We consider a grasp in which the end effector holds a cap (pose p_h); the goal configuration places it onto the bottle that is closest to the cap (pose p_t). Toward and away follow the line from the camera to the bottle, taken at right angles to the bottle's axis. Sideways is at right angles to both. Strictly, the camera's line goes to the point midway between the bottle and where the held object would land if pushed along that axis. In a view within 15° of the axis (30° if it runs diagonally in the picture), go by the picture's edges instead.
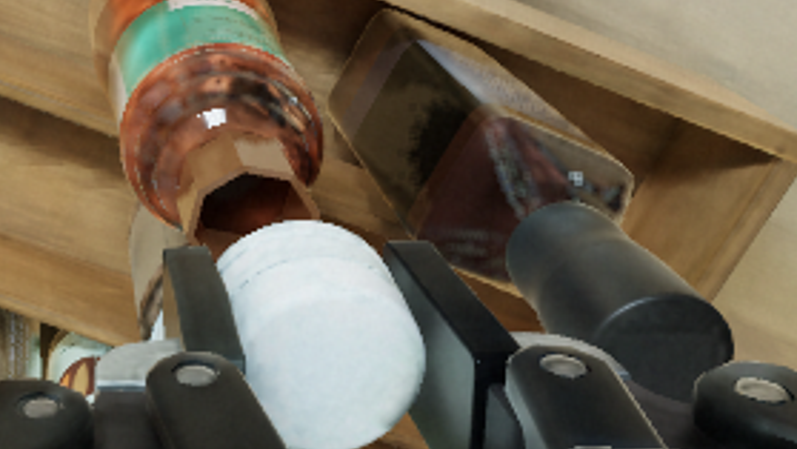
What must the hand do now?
Shift the cap 2 mm left. Then push it straight on.
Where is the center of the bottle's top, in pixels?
[252, 225]
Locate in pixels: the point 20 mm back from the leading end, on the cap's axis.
[327, 379]
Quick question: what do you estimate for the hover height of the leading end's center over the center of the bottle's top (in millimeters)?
27 mm
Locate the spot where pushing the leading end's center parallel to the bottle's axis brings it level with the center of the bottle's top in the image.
[262, 222]
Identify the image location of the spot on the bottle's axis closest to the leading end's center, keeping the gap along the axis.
[284, 306]
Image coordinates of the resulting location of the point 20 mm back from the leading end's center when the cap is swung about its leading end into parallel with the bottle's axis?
[327, 380]
